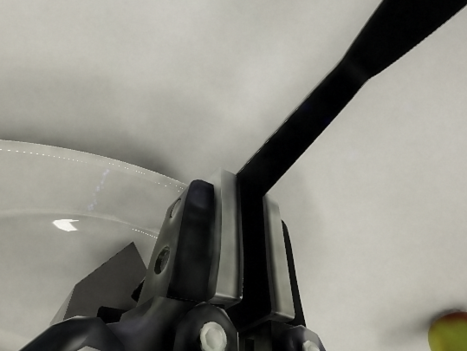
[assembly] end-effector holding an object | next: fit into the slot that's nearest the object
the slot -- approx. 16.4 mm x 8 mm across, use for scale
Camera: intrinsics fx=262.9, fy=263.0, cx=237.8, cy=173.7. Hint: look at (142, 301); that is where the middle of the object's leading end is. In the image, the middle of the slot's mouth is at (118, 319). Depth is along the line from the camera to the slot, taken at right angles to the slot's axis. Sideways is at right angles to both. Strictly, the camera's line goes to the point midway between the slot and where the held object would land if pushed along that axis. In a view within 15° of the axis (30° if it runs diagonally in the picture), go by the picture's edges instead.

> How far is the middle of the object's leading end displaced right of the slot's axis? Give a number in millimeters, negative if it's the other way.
2.5

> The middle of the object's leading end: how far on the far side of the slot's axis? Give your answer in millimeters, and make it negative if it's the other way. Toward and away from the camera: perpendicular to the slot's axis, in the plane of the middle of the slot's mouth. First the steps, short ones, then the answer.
Leading end at (142, 301), slot at (118, 319)
Gap along the axis ≈ 4.2 mm
Pushed straight in, it lands at (138, 306)
Its miss has a component of 23.1 px away from the camera
Scale that way ≈ 2.49 px/mm
Offset = 23.1 / 2.49 = 9.3 mm
So: 9.3

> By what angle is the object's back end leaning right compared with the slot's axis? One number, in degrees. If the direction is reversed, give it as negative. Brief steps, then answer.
Leading end at (142, 301)
50 mm back along its center line: (207, 230)
If it were straight, that would be at (208, 228)
The difference has a component of 0.2 px left
At about 2.95 px/mm, that's 0.2 / 2.95 = 0.1 mm
Its back end leans asin(0.1 / 50) = 0° that way
So: 0

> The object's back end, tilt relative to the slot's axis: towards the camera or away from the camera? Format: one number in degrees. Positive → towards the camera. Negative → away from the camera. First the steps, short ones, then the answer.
Leading end at (142, 301)
50 mm back along its center line: (207, 230)
If it were straight, that would be at (208, 228)
The difference has a component of 1.9 px towards the camera
At about 1.83 px/mm, that's 1.9 / 1.83 = 1.0 mm
Its back end leans asin(1.0 / 50) = 1° that way, so its leading end points away from the camera
So: 1

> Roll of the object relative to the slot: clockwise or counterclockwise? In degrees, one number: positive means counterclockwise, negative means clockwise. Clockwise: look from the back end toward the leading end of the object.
-22

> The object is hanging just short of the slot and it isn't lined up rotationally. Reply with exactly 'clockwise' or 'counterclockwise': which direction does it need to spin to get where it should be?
counterclockwise

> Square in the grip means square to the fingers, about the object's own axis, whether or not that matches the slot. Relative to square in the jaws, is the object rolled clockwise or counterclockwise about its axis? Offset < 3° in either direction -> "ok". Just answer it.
Clockwise

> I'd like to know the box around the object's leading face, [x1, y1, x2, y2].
[129, 291, 155, 311]

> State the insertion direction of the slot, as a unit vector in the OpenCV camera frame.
[-0.60, 0.69, 0.41]

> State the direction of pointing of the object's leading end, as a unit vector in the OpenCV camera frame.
[-0.59, 0.69, 0.43]

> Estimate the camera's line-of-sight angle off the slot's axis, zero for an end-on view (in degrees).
30°

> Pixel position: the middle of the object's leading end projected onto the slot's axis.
(122, 314)
